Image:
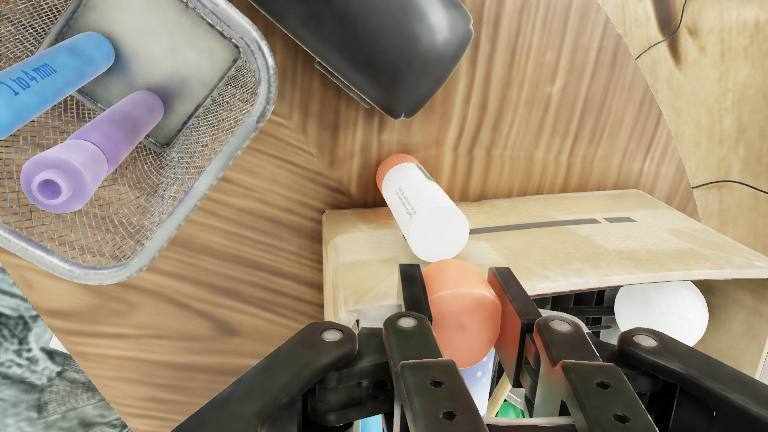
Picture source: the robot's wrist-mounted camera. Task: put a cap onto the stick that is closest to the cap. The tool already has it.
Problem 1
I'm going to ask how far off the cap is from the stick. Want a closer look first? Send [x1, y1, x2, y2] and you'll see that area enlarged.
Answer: [360, 150, 600, 390]
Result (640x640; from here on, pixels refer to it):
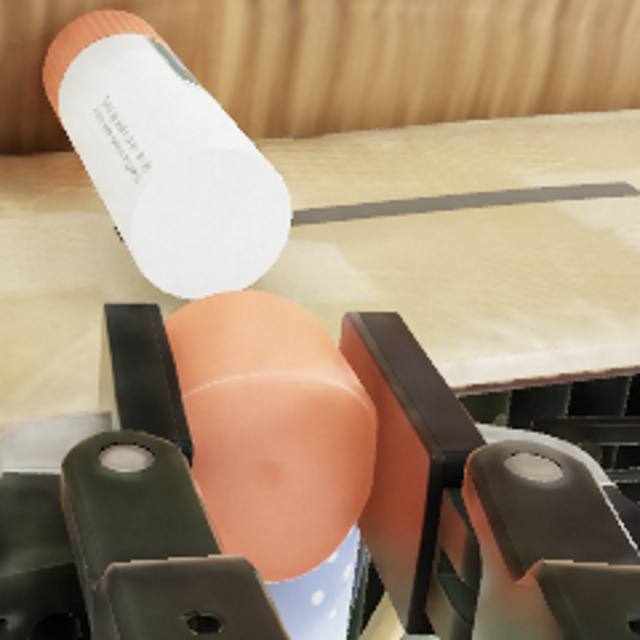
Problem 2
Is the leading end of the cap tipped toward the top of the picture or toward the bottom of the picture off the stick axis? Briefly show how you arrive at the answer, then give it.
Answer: Leading end at x=239, y=390
20 mm back along its center line: x=262, y=457
If it were straight, that would be at x=290, y=480
The difference has a component of 23.2 px toward the top of the picture
At about 7.21 px/mm, that's 23.2 / 7.21 = 3.2 mm
Its back end leans asin(3.2 / 20) = 9° that way, so its leading end points toward the bottom of the picture
So: down
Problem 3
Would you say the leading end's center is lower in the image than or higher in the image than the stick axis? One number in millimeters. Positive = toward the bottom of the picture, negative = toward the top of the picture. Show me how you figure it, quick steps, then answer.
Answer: Leading end at x=239, y=390, stick at x=211, y=225
Gap along the axis ≈ 39.3 mm
Pushed straight on, it lands at x=163, y=260
Its miss has a component of 30.6 px toward the bottom of the picture
Scale that way ≈ 5.76 px/mm
Offset = 30.6 / 5.76 = 5.3 mm
So: 5.3
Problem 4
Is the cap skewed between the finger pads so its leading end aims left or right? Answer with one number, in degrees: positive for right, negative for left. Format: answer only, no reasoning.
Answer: 2
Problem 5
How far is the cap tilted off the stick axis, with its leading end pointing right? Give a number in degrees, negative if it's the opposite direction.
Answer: 10
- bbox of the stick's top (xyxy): [129, 147, 291, 299]
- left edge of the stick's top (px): x=129, y=232
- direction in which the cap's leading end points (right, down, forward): [-0.01, -0.23, 0.97]
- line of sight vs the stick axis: 30°
